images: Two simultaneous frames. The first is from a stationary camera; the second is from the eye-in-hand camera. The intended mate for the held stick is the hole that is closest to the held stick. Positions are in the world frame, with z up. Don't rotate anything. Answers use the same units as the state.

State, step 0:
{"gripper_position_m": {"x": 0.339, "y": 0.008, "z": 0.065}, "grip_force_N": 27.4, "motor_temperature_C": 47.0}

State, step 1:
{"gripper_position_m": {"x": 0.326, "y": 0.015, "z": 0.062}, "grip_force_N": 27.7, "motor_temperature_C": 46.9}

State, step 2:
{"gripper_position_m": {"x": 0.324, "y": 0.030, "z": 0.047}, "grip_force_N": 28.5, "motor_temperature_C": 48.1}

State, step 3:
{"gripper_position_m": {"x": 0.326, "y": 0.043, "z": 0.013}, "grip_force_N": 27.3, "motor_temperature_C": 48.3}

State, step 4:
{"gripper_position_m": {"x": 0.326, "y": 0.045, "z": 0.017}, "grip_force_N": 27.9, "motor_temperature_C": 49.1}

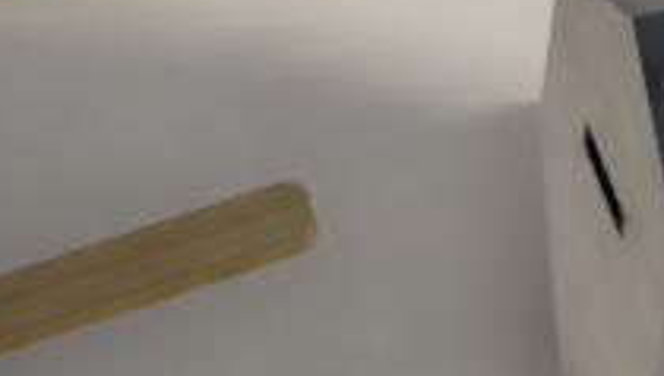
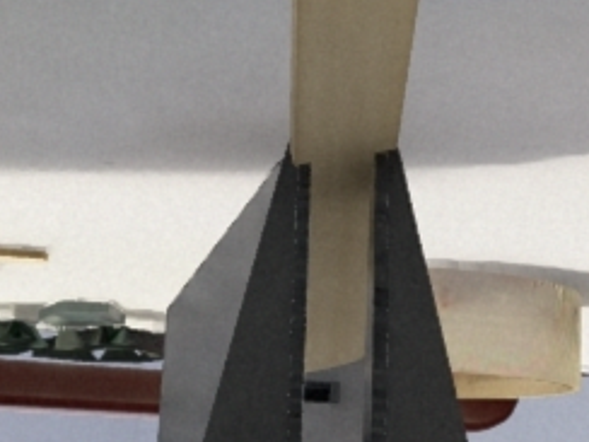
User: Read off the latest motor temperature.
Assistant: 49.1 C

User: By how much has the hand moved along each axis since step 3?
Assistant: {"x": 0.000, "y": 0.002, "z": 0.004}

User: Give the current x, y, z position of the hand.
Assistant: {"x": 0.326, "y": 0.045, "z": 0.017}
